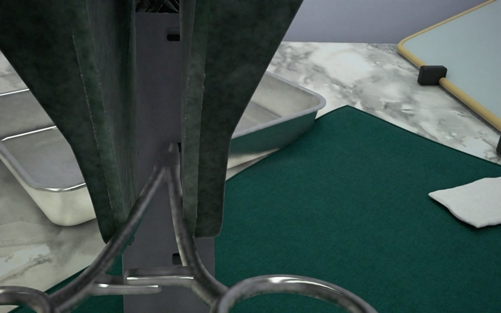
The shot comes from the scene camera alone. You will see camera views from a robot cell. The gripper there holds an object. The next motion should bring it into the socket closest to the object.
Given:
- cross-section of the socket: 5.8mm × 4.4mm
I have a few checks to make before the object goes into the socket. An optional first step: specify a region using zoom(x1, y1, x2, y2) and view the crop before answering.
zoom(120, 110, 220, 210)
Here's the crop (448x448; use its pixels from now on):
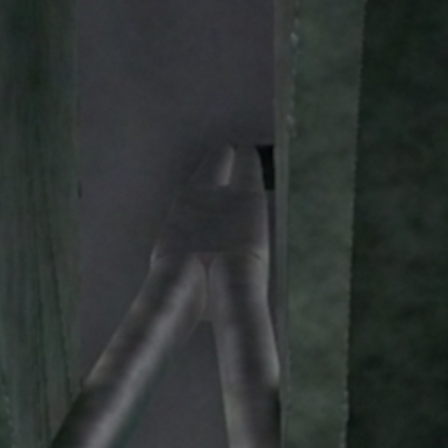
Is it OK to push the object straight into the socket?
No. Swing the object's back end 3.2° right and 10.1° up in the image, pivoting on its leading end. Move the object 1.6 mm right and 1.5 mm down in the image. Then slide it straight in.
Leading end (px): [235, 155]
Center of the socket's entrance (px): [256, 171]
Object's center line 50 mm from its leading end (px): [191, 344]
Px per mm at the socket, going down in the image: 12.4
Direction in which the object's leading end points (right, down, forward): [-0.10, -0.24, 0.97]
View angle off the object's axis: 12.8°
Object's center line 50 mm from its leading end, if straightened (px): [239, 191]
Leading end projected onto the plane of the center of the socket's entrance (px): [235, 153]
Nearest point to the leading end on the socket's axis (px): [256, 174]
